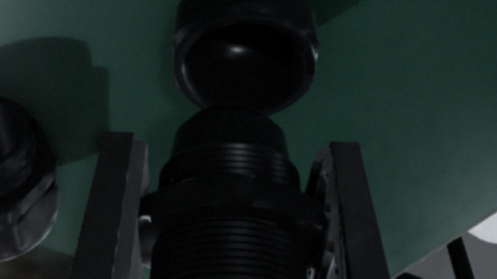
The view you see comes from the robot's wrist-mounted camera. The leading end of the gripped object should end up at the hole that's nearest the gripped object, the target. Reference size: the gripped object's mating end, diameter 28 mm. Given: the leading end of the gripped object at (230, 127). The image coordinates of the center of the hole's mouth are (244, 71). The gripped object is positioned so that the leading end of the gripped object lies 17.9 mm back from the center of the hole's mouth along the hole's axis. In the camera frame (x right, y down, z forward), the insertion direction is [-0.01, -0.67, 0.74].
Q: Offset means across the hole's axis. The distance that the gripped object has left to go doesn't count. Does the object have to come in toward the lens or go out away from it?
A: in
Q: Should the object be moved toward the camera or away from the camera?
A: toward the camera
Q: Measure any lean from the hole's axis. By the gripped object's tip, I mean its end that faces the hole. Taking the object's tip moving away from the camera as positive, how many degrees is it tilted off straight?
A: -6.7°
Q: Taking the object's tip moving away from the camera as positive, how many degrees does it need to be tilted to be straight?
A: 6.7°
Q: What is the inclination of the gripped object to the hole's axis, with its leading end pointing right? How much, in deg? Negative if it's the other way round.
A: 1.1
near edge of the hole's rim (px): (244, 23)
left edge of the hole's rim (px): (182, 73)
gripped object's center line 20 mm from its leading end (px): (229, 201)
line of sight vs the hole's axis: 44.2°
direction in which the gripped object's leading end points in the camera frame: [0.00, -0.75, 0.66]
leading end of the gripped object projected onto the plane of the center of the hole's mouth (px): (229, 76)
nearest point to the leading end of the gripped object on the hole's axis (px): (246, 122)
